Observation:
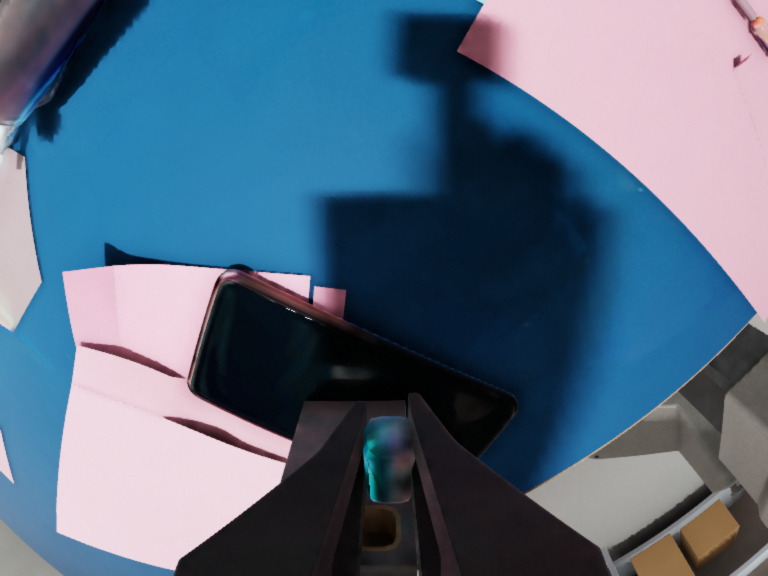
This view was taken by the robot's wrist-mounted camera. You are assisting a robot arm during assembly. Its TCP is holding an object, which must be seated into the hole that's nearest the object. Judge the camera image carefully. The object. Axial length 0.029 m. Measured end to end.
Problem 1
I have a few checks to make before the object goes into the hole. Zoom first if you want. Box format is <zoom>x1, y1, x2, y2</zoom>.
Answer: <zoom>310, 356, 530, 576</zoom>
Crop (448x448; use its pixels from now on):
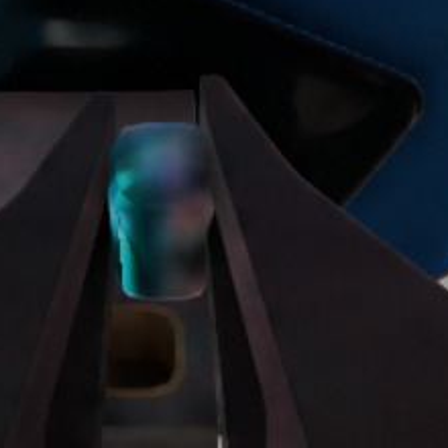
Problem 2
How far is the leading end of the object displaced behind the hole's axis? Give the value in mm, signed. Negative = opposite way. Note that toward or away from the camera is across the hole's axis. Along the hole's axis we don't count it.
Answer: 4.8
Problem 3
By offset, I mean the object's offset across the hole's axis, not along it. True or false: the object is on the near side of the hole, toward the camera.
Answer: False
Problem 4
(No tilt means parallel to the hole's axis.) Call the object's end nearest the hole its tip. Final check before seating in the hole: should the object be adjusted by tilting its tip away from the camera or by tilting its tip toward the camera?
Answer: It should be adjusted by tilting its tip 4° toward the camera.
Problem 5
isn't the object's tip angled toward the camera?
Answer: no
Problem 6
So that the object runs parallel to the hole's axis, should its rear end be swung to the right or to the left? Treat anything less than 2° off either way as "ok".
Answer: ok
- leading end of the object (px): (163, 270)
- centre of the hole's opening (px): (129, 348)
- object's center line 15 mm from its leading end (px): (163, 213)
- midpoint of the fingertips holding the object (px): (156, 114)
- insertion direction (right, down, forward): [0.03, 0.94, 0.33]
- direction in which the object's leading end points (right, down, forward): [0.02, 0.92, 0.40]
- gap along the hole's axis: 15.4 mm
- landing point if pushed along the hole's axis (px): (165, 324)
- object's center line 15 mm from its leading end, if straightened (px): (161, 207)
